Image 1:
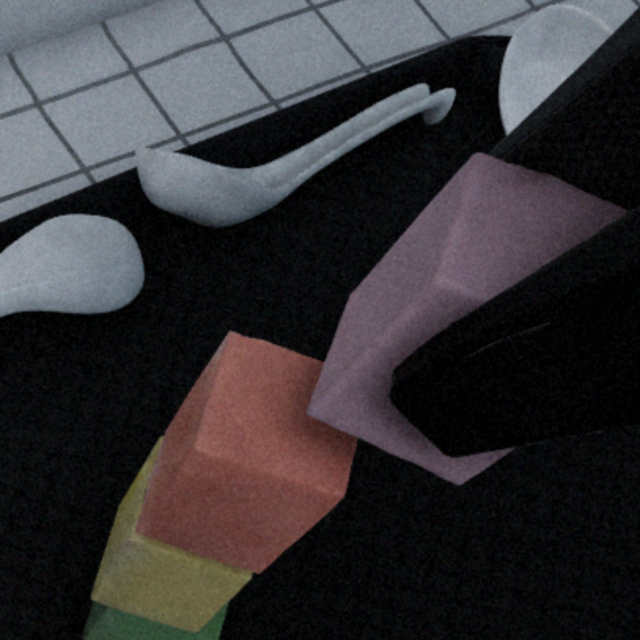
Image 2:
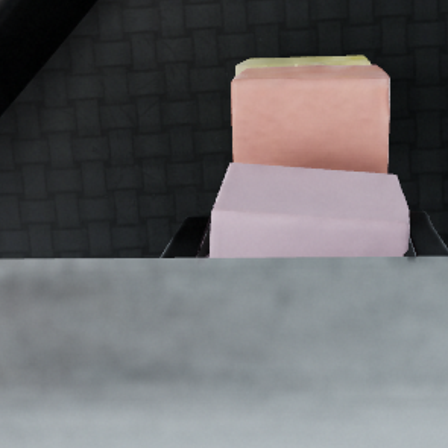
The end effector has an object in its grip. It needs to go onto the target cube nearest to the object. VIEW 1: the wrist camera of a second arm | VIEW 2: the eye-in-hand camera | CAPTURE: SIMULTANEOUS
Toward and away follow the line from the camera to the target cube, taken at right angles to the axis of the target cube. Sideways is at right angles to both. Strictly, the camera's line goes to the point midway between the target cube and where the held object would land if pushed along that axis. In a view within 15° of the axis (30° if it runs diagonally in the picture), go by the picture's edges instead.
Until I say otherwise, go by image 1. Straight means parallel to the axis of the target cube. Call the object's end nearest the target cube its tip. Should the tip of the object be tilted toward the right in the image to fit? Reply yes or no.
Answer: yes
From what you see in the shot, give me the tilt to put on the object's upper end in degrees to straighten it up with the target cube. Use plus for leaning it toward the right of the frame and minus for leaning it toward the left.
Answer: -3°
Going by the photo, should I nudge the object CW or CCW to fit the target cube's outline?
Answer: Nudge it 6° CCW.
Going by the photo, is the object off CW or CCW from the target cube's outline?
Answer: It's off 6° CW.
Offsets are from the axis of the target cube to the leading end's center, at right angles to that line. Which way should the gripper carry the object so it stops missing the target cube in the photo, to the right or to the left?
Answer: It should carry it to the left.
